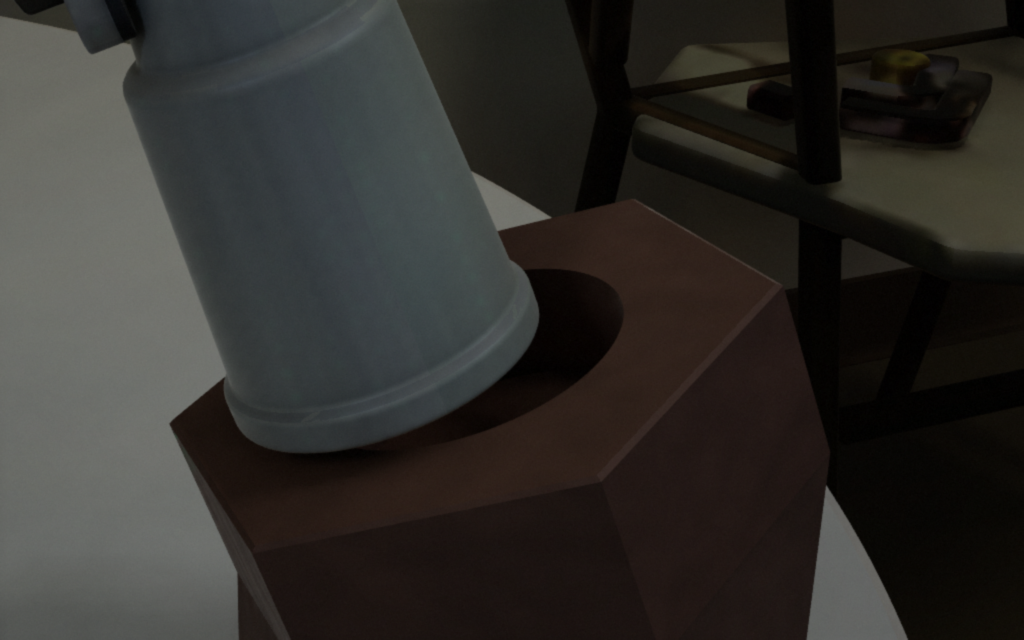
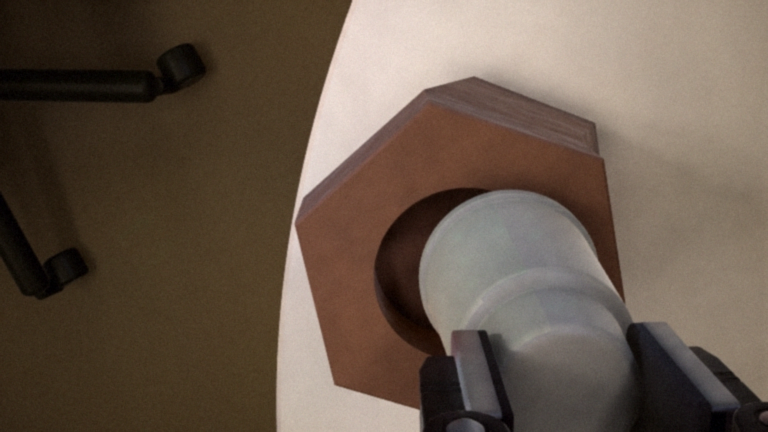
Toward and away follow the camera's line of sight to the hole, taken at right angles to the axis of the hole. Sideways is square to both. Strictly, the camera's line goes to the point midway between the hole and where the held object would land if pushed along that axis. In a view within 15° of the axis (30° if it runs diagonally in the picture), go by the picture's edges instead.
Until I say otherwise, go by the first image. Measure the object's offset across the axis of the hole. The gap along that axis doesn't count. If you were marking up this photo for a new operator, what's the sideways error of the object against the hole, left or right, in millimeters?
Left, 10.6 mm
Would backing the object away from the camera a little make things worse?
No
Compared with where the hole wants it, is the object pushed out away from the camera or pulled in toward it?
Pulled in
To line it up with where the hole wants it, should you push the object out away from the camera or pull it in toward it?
Push out
